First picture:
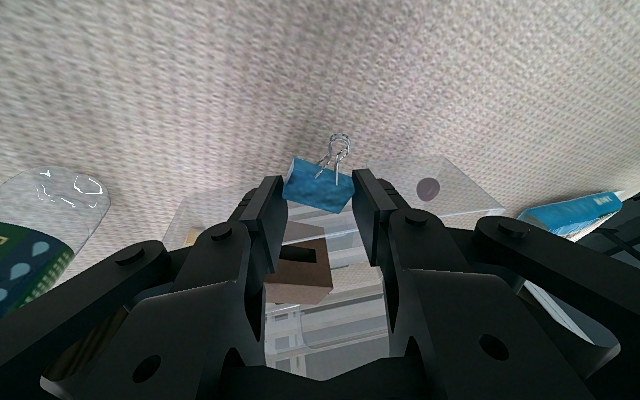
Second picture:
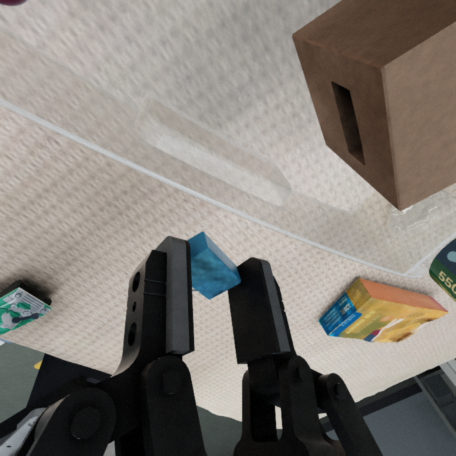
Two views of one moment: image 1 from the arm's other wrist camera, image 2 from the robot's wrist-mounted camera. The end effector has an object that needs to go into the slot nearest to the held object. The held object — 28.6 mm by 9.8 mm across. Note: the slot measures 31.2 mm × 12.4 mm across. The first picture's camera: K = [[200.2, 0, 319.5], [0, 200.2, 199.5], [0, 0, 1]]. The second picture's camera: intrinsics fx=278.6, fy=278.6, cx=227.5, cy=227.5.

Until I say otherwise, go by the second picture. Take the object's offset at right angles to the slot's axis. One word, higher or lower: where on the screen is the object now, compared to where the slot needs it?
lower

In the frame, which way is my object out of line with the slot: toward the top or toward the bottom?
bottom

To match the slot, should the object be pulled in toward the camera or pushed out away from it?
Pulled in

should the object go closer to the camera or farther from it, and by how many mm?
closer to the camera, 1.5 mm
